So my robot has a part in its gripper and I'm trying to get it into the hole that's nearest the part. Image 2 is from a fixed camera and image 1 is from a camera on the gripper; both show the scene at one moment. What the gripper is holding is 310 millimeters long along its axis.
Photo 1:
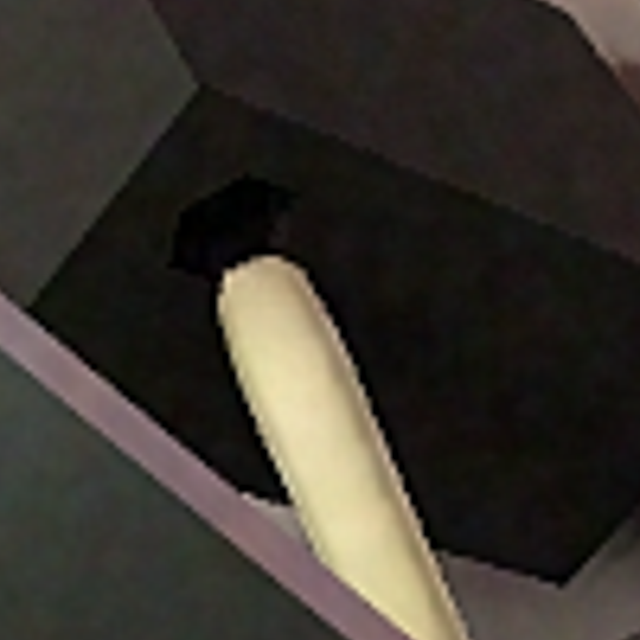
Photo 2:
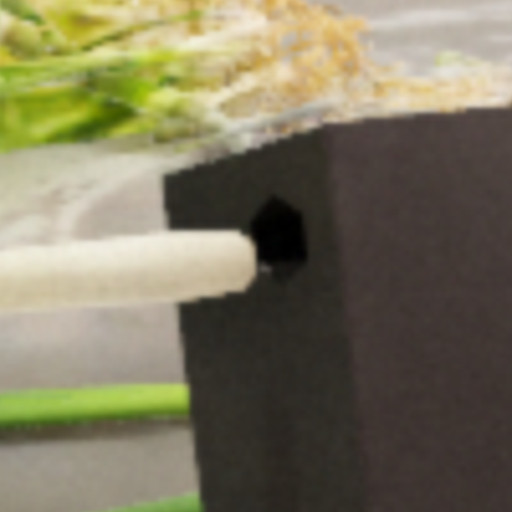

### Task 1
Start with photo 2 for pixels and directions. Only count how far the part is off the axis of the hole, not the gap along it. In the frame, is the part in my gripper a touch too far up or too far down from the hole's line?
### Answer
down
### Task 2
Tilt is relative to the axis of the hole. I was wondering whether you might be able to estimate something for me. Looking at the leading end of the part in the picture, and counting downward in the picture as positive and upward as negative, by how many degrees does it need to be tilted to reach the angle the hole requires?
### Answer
-2°
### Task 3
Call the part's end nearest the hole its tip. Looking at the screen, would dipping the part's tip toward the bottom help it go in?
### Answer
No
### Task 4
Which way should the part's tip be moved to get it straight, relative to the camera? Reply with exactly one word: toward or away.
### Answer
away
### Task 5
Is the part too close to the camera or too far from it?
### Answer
Too far
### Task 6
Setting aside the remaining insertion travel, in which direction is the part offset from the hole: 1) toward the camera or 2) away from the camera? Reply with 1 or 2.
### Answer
2
